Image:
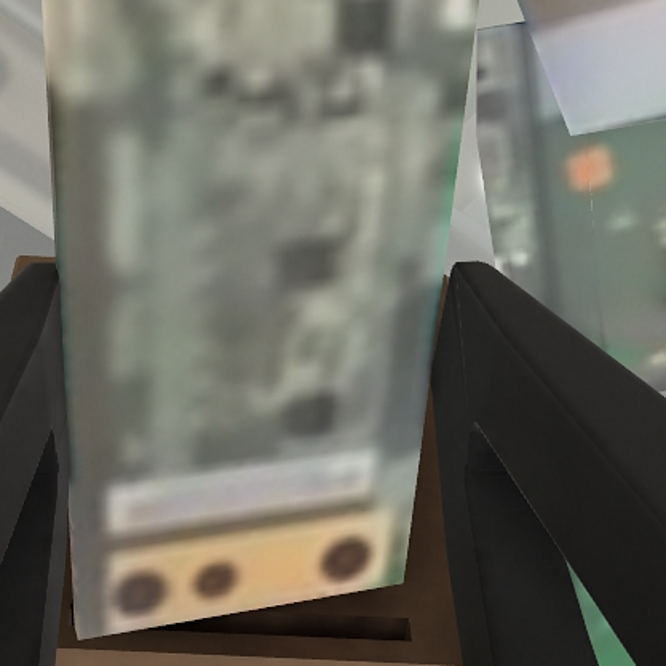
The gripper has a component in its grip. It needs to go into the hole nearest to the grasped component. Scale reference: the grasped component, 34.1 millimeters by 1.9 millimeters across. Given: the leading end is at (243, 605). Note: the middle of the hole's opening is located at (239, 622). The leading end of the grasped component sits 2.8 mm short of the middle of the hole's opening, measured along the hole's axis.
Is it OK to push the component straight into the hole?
Not yet. Swing the component's rear end 10° toward the viewer, pivoting on its leading end. Roll it 17° clockwise, as seen from its rear end. Then push it straight in.

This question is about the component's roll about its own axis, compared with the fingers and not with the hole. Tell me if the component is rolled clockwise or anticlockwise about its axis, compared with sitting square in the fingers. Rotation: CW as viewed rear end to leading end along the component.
Anticlockwise
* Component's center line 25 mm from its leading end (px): (252, 396)
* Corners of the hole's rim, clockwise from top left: (70, 603), (409, 618), (411, 641), (67, 626)
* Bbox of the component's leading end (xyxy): [74, 572, 403, 640]
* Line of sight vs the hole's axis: 38°
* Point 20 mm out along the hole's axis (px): (250, 487)
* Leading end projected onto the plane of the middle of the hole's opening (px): (241, 622)
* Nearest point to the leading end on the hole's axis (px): (241, 604)
